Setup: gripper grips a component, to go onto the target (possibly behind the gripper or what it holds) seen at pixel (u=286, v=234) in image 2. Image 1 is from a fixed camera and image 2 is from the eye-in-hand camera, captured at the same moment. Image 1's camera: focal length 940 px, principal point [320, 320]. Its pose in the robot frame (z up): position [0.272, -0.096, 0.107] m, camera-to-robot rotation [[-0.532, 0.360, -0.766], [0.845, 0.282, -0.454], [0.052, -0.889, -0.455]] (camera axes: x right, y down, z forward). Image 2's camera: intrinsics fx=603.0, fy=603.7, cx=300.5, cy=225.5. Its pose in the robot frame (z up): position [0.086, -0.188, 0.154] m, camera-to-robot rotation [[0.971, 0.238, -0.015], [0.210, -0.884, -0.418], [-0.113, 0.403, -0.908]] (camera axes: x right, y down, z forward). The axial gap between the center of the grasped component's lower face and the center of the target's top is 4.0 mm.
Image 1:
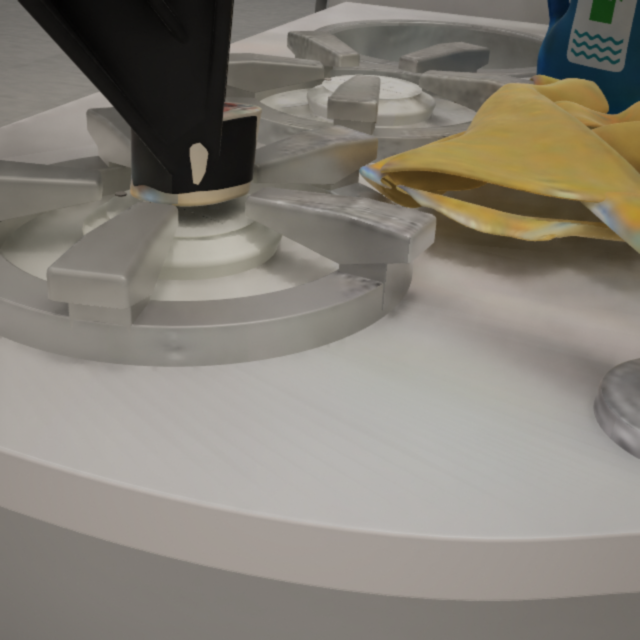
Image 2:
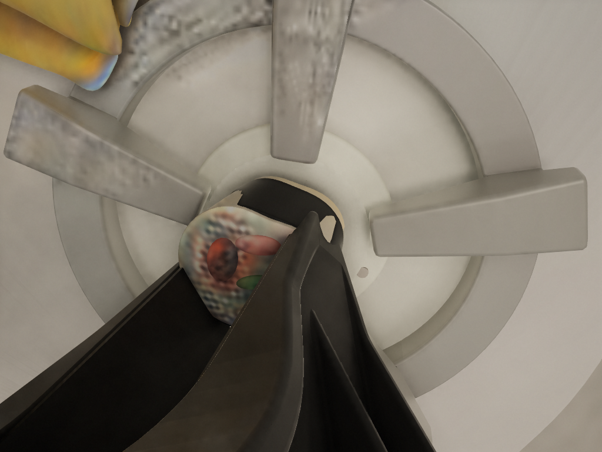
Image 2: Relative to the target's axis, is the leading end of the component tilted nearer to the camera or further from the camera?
Nearer
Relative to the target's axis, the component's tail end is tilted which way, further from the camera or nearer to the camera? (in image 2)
Further
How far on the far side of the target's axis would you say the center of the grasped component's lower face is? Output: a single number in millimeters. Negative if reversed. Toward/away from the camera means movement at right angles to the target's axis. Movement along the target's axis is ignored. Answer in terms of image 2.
-2.0
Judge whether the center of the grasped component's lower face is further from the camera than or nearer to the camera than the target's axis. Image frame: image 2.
Nearer
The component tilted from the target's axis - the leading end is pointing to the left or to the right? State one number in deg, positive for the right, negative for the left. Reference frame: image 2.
+3
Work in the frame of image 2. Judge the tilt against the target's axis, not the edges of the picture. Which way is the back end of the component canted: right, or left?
It's canted left.
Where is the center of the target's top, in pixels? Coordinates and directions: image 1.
[184, 207]
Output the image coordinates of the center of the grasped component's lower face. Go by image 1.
[190, 194]
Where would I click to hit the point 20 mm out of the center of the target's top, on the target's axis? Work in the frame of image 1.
[183, 136]
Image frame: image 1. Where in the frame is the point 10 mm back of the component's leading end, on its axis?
[188, 158]
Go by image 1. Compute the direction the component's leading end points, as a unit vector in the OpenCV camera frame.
[0.01, 0.94, 0.34]
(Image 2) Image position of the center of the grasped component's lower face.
[284, 233]
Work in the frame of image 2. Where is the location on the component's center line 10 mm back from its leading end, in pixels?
[274, 254]
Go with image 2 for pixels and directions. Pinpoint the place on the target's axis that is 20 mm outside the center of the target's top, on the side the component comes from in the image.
[274, 270]
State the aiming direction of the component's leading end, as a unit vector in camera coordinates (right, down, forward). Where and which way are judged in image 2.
[0.20, -0.49, 0.85]
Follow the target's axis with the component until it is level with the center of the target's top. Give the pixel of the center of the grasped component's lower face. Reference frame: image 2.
[286, 226]
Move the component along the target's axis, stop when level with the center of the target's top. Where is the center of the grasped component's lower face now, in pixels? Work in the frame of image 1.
[190, 208]
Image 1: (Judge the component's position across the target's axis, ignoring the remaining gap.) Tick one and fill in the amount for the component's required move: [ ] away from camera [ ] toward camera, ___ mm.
Away from camera, 1.1 mm
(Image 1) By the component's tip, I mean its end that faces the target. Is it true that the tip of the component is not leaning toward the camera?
No
